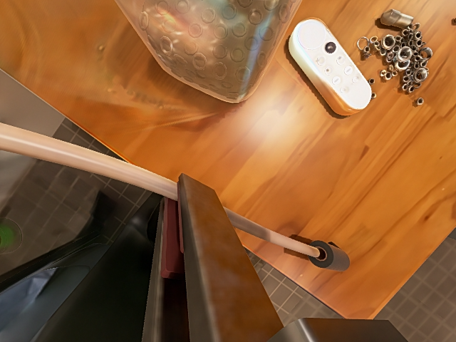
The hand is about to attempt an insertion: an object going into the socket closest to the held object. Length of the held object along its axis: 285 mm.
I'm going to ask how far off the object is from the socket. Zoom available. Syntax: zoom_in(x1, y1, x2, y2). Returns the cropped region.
zoom_in(270, 190, 370, 290)
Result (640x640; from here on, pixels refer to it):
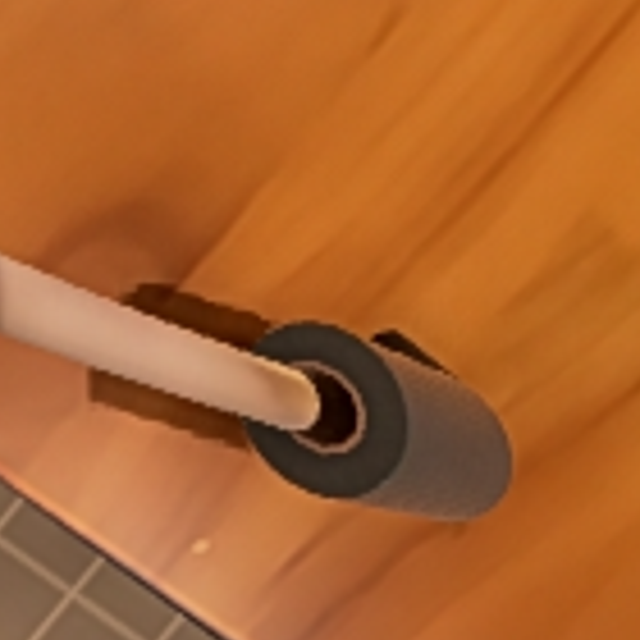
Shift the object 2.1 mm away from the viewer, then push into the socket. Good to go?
No. Tilt the object's tail end 4° toward the viewer, pivoting on its leading end. Then make that move, and push it straight in.
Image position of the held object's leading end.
(290,398)
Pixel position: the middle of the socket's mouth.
(317,406)
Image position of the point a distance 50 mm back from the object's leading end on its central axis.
(104,337)
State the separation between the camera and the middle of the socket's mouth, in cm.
21.4 cm
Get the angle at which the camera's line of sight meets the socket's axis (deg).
21°
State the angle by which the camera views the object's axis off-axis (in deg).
25°
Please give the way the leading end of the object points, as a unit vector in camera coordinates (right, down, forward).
[0.76, 0.41, 0.51]
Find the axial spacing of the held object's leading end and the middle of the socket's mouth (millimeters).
16.0 mm
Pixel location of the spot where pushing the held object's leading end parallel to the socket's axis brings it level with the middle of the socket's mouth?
(331,411)
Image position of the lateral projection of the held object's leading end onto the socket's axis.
(276,392)
